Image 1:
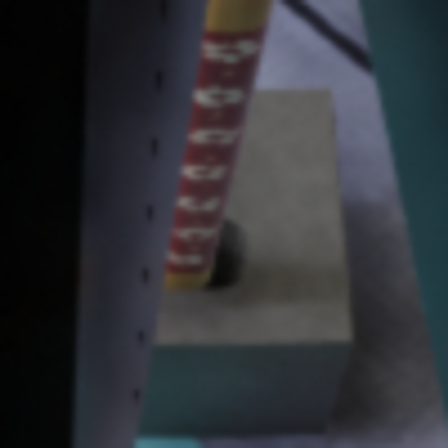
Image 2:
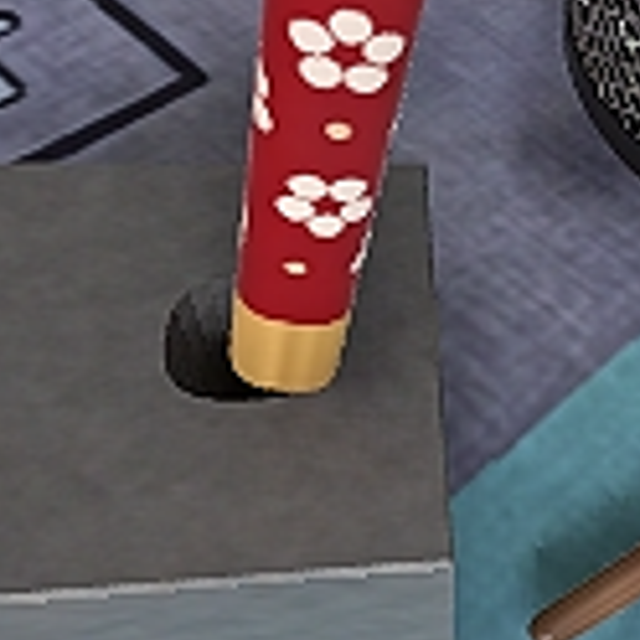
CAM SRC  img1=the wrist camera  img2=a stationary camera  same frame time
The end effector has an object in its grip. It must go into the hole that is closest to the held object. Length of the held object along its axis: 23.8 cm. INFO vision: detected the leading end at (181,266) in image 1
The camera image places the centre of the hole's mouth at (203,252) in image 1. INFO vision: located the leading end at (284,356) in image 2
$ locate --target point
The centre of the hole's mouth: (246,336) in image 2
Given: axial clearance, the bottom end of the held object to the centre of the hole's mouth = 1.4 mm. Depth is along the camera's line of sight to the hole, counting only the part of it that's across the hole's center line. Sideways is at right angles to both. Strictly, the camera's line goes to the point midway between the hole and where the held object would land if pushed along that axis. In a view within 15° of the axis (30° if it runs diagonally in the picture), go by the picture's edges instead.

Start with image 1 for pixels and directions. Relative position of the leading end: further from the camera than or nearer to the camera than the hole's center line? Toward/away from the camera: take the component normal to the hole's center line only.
nearer
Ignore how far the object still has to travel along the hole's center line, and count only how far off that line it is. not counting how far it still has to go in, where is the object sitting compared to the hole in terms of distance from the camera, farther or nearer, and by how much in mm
nearer, 3 mm
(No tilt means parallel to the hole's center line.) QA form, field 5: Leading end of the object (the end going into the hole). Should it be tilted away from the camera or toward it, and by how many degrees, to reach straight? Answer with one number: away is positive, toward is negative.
-12°
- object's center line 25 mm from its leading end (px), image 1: (192,207)
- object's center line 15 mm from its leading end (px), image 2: (307,220)
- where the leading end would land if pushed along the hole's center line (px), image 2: (286,366)
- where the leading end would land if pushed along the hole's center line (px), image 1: (181,271)
